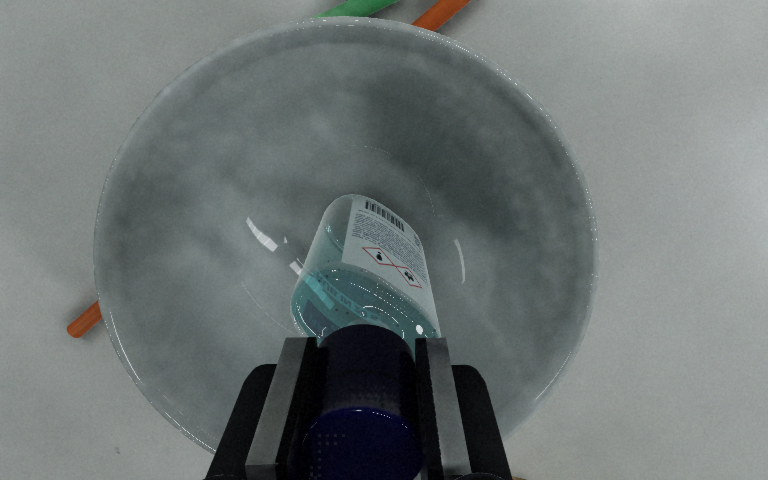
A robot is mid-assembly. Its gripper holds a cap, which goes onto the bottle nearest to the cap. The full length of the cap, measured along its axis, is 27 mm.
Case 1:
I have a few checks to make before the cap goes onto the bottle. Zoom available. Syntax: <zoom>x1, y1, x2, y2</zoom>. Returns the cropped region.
<zoom>270, 210, 540, 480</zoom>
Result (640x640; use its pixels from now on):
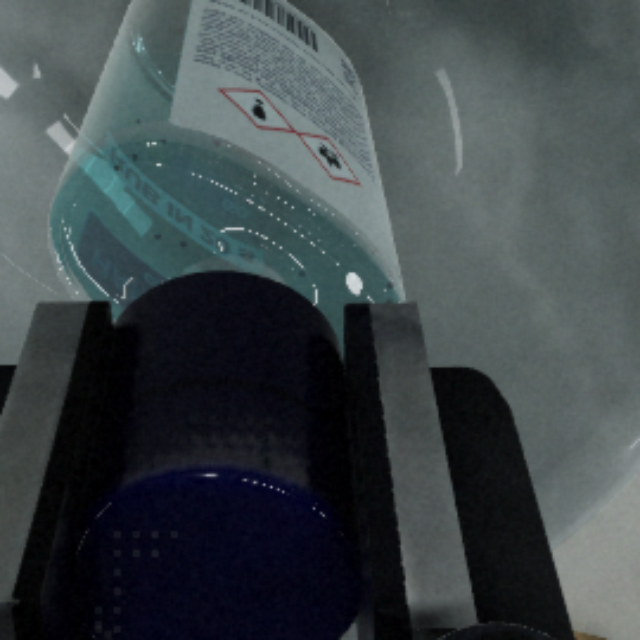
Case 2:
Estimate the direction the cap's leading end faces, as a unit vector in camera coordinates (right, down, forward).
[-0.01, -0.44, 0.90]
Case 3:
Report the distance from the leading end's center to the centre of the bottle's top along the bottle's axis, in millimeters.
22.5 mm
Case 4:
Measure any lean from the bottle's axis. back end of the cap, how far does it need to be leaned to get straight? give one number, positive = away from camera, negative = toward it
-6°
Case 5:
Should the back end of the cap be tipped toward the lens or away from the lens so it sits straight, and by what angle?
Toward the lens, 6°
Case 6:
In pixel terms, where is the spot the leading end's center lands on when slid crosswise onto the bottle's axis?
(225, 430)
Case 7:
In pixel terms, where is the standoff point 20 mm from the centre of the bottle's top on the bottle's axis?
(226, 414)
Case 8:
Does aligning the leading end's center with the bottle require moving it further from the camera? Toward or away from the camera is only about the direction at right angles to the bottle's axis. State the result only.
Yes
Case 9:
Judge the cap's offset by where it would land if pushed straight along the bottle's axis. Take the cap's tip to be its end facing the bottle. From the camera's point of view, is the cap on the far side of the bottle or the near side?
The near side
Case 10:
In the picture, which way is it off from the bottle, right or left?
left
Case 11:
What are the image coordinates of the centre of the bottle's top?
(231, 311)
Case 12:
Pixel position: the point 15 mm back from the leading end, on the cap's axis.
(217, 481)
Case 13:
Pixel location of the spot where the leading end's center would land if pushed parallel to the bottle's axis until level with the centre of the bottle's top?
(229, 256)
